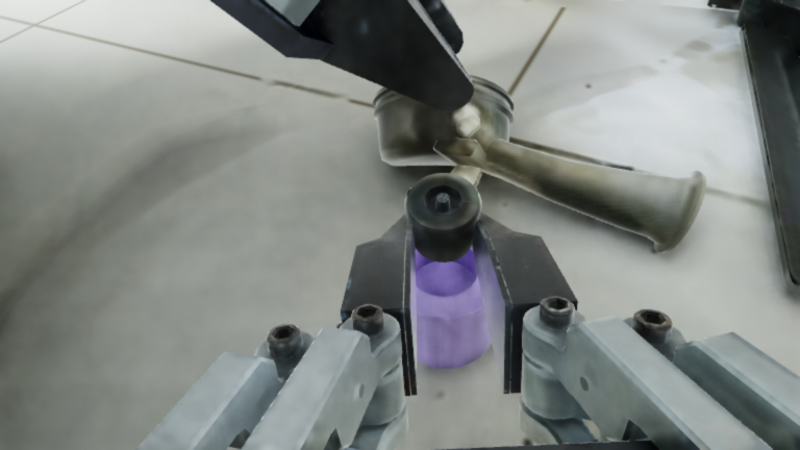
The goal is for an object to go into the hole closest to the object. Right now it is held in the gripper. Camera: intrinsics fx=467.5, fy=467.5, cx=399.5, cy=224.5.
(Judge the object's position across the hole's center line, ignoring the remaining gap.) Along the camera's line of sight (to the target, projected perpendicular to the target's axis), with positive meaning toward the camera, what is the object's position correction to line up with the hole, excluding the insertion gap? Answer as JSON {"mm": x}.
{"mm": -2.6}
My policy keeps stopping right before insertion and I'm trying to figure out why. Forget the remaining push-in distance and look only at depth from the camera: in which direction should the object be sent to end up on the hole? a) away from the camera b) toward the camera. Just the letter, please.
a
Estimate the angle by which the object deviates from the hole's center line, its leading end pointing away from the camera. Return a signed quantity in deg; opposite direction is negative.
+6.8
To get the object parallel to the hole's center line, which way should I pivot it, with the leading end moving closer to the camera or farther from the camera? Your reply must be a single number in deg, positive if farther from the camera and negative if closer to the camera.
-6.8
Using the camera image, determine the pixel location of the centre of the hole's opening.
[443, 266]
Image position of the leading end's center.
[442, 239]
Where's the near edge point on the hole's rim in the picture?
[443, 296]
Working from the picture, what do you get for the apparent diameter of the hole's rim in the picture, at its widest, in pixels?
71
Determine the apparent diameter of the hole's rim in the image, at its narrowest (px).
57
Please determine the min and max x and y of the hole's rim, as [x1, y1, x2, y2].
[407, 239, 478, 296]
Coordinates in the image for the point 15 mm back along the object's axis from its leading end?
[442, 208]
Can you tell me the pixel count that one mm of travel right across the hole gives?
3.1
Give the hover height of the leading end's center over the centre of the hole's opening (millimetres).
17.1
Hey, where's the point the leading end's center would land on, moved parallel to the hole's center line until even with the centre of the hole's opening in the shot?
[443, 272]
